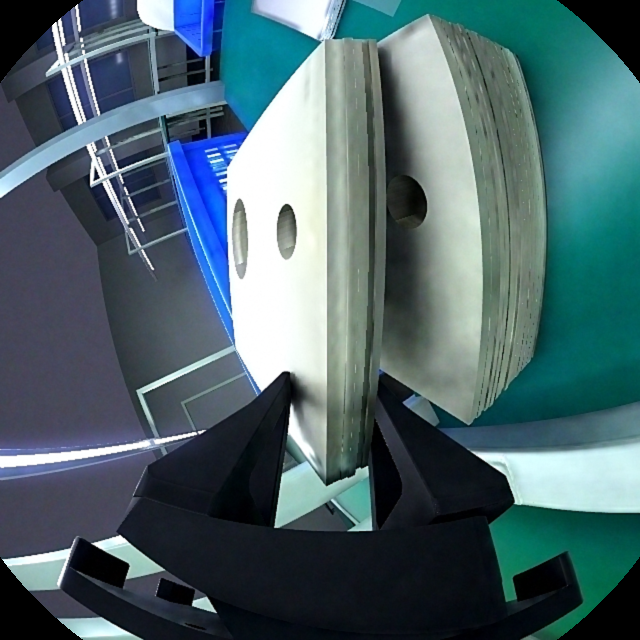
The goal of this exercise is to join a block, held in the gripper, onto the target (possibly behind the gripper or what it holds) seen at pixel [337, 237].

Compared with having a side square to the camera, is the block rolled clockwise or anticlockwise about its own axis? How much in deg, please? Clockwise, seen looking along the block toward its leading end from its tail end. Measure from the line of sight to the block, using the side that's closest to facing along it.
Clockwise, 2°
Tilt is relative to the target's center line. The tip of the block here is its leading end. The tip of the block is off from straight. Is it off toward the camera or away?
away
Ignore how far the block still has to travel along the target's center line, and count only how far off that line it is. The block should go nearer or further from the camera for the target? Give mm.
Nearer, 18.0 mm.
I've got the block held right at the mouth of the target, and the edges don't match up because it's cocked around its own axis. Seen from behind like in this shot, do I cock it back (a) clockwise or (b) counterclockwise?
a
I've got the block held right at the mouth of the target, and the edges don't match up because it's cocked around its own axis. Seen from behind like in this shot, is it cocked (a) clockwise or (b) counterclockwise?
b
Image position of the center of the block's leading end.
(283, 252)
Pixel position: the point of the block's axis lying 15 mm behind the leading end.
(258, 254)
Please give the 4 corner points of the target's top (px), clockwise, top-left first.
(256, 143), (428, 12), (469, 426), (305, 321)
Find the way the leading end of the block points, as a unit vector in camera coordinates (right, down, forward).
[0.89, -0.13, 0.44]
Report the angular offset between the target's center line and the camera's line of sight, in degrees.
59°
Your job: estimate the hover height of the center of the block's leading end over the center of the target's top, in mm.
25.9 mm
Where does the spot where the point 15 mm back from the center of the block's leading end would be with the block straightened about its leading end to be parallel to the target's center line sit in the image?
(259, 261)
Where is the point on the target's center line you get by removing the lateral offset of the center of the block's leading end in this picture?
(295, 251)
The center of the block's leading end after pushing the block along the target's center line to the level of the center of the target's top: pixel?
(322, 239)
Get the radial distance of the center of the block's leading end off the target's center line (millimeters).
18.0 mm
